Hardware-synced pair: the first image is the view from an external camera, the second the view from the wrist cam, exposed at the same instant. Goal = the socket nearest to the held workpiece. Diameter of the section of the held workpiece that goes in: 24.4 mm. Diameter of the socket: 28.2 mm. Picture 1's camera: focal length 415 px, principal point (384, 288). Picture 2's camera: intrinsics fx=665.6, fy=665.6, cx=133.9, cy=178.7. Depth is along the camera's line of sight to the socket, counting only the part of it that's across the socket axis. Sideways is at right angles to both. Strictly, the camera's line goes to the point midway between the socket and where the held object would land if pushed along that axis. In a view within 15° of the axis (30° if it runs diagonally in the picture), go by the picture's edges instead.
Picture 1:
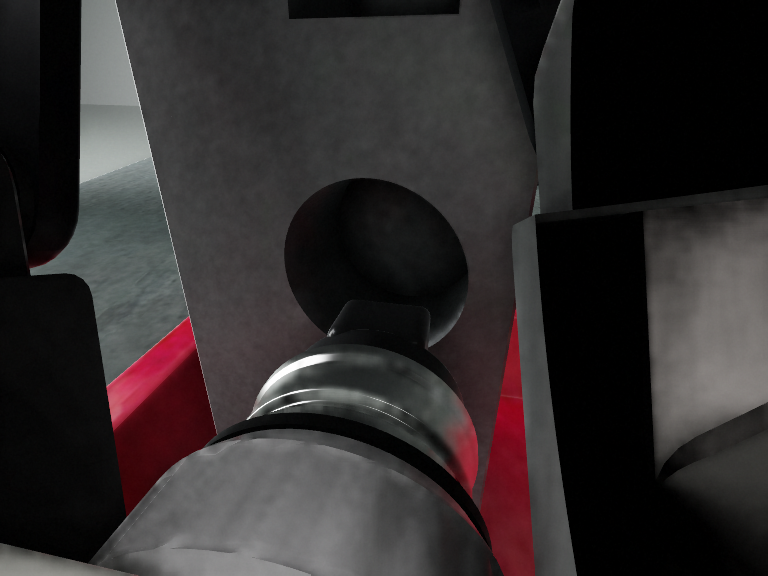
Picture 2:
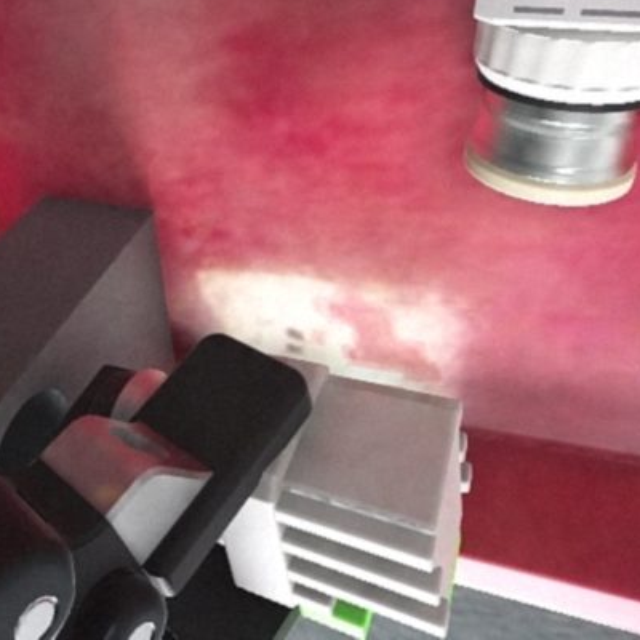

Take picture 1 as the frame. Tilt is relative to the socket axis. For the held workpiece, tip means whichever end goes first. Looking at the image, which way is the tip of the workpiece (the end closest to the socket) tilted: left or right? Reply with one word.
left
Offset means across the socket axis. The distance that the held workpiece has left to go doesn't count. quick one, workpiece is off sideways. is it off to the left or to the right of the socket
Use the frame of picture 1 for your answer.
to the right
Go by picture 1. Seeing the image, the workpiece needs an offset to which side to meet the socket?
The left
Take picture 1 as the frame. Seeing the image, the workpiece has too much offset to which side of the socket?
The right
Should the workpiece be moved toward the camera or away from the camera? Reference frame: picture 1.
toward the camera
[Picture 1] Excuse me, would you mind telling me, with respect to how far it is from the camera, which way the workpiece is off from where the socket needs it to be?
Too far from the camera
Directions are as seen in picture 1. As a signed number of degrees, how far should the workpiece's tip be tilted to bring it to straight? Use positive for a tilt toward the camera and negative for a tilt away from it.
+6°
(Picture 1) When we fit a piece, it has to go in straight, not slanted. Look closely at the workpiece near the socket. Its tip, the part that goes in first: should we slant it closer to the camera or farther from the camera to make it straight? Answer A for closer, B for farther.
A
